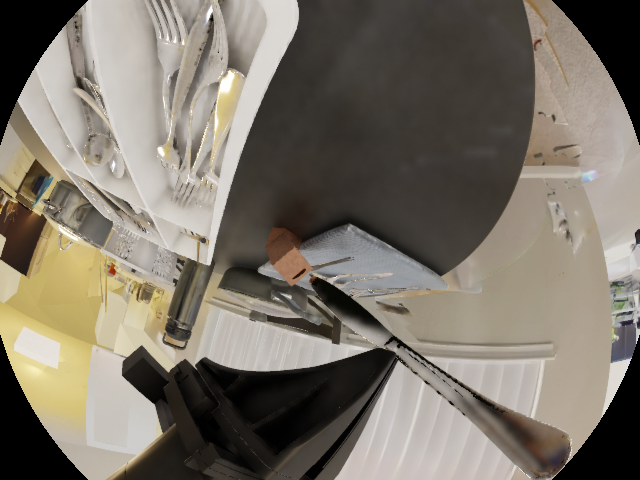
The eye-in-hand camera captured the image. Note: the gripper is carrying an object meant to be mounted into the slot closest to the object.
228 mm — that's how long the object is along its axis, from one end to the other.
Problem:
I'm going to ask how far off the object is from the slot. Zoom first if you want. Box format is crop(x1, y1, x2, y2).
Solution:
crop(270, 220, 370, 320)
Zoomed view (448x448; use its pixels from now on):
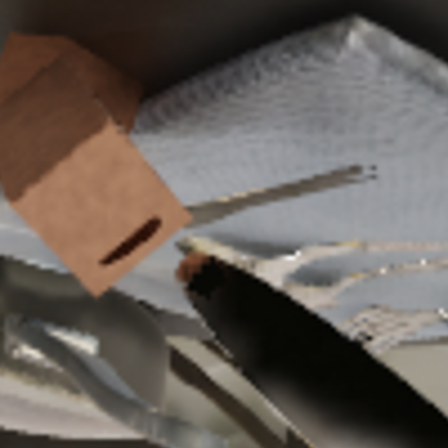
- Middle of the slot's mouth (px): (131, 244)
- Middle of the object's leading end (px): (183, 259)
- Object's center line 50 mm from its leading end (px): (300, 359)
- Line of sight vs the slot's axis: 29°
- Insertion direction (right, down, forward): [-0.34, -0.28, 0.90]
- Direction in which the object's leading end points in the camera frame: [-0.43, -0.20, 0.88]
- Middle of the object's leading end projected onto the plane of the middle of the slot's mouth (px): (145, 205)

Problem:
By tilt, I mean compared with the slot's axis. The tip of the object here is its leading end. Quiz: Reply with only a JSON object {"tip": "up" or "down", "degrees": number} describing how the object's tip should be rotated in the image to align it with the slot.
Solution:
{"tip": "up", "degrees": 4}

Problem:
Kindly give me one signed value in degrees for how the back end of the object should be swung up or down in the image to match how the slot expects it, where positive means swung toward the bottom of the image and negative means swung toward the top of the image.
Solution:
+4°

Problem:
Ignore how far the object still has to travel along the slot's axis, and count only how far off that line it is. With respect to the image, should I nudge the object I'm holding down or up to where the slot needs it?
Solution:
down

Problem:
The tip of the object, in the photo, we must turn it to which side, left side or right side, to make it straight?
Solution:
right

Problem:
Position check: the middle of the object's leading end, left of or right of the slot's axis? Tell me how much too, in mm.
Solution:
Right, 3.7 mm

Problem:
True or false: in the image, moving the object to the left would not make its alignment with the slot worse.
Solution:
True
